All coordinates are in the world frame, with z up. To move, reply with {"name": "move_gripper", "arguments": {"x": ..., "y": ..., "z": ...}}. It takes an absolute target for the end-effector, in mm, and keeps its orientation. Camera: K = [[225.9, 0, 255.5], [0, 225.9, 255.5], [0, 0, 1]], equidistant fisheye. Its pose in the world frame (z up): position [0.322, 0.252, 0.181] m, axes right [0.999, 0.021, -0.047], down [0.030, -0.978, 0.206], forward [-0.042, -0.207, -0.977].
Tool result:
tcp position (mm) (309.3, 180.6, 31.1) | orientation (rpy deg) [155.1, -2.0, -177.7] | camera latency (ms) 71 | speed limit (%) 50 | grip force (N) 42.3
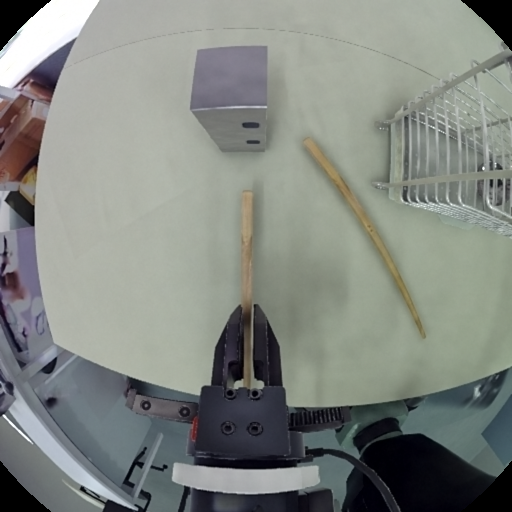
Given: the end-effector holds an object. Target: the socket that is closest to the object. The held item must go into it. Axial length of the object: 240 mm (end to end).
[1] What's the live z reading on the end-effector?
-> 31.1 mm
